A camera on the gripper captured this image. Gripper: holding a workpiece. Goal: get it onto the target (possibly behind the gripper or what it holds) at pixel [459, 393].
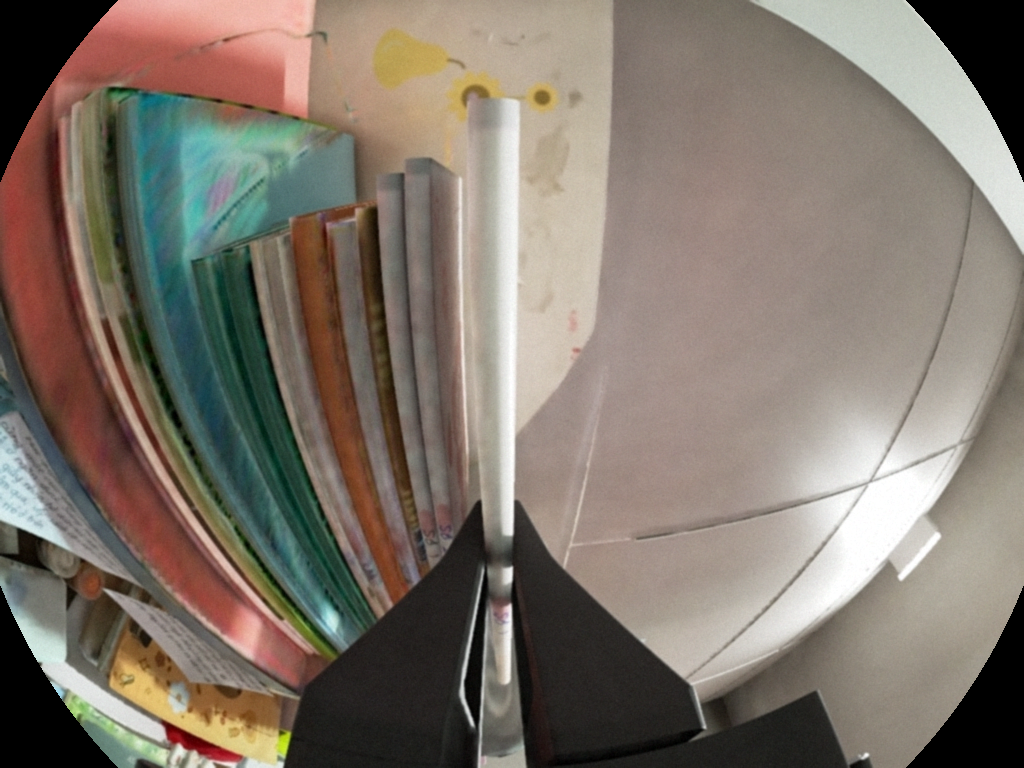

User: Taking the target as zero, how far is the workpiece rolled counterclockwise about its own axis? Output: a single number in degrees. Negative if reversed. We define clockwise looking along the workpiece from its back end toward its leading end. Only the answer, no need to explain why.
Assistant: +3

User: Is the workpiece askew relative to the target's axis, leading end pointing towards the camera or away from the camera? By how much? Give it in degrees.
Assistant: Away, 3°

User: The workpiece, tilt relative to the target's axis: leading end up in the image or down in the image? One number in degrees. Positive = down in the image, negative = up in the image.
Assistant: -1

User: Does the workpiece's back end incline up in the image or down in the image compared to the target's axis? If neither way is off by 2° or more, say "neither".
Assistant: neither

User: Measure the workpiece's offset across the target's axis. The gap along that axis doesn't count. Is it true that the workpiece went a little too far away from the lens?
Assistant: No

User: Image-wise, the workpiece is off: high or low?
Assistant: Low

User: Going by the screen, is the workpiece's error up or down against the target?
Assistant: The error is down on the screen.
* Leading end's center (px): (492, 422)
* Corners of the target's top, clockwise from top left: (433, 155), (463, 177), (468, 455), (468, 633)
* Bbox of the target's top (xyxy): [433, 155, 468, 633]
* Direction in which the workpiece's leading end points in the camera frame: [-1.00, 0.01, -0.03]
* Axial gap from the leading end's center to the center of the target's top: 16 mm
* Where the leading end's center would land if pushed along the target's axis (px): (455, 423)
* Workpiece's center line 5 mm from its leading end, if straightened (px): (504, 422)
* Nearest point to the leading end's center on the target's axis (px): (489, 392)
